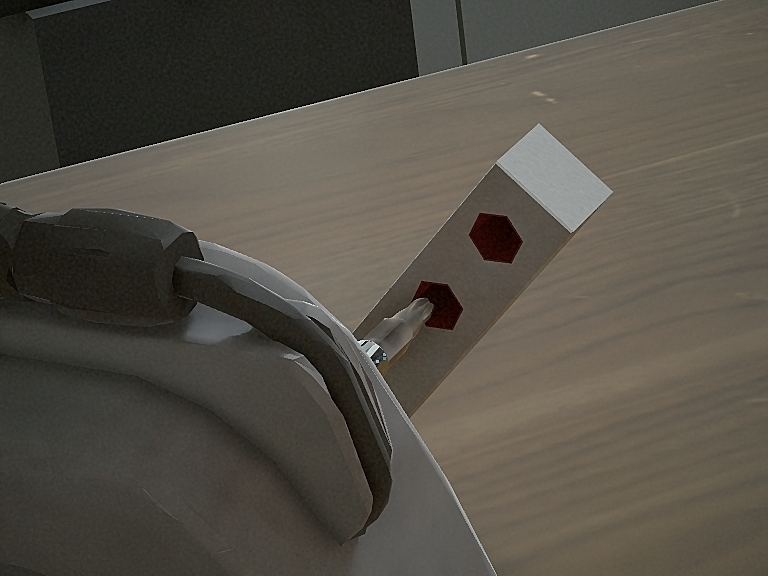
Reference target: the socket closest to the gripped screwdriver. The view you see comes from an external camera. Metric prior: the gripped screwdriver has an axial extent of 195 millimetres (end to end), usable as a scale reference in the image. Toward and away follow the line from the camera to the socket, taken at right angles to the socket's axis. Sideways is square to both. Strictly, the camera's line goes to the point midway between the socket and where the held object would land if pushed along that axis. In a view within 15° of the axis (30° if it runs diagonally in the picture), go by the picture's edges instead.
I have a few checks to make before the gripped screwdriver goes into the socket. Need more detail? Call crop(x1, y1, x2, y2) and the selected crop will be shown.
crop(350, 230, 500, 380)
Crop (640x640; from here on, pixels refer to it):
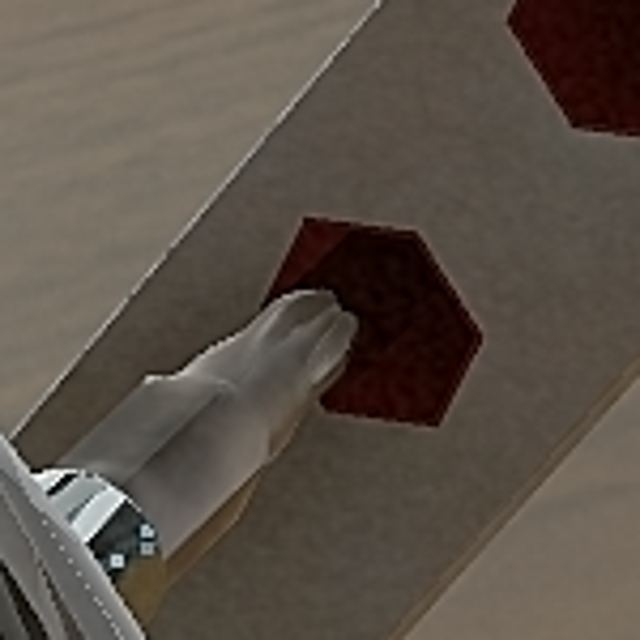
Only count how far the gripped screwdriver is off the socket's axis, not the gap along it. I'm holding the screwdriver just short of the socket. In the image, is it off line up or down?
up
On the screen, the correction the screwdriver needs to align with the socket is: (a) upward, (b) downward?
(b) downward
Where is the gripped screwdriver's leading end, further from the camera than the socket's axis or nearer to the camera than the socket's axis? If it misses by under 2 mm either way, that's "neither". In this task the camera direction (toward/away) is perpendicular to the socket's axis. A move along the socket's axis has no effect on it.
neither
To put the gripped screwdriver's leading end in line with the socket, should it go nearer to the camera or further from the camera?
Further
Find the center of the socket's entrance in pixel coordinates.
[371, 322]
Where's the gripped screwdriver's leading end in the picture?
[331, 315]
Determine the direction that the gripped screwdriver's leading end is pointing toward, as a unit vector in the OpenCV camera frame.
[0.46, -0.42, 0.78]
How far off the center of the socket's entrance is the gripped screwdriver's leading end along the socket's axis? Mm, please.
3.7 mm
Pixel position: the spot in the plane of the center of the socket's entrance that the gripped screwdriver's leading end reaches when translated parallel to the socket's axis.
[367, 281]
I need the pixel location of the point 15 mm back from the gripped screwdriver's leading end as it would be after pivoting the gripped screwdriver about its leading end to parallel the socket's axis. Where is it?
[182, 457]
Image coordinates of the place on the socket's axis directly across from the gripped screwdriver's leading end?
[336, 356]
